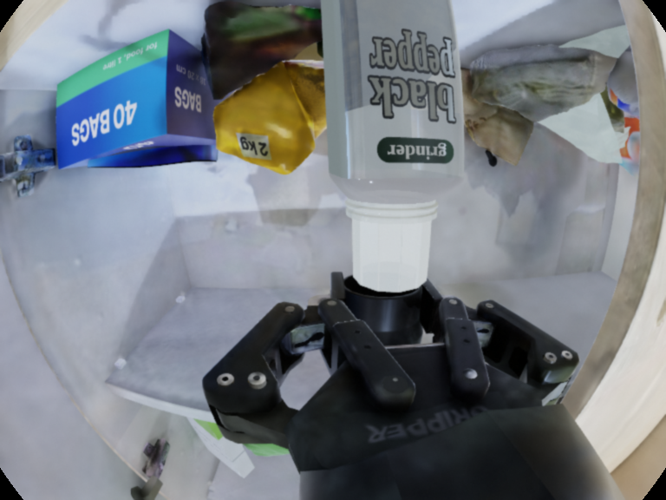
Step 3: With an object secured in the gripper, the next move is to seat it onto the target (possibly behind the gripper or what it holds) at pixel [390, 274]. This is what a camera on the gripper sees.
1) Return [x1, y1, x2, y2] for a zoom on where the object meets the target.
[300, 160, 480, 340]
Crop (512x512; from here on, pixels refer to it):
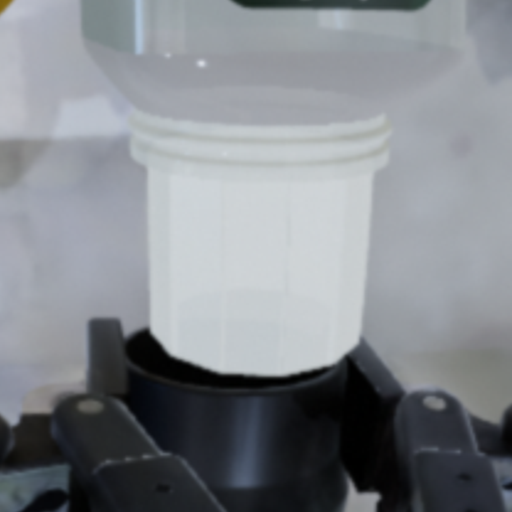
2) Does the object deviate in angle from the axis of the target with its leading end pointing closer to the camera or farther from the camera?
Farther
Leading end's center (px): (230, 349)
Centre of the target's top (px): (255, 325)
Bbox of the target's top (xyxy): [153, 285, 358, 375]
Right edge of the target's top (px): (359, 328)
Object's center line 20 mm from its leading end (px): (226, 439)
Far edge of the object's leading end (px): (233, 315)
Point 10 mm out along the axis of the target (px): (253, 370)
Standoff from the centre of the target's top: 5.5 mm
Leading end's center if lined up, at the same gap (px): (254, 350)
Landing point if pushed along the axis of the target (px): (231, 324)
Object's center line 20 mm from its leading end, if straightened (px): (227, 432)
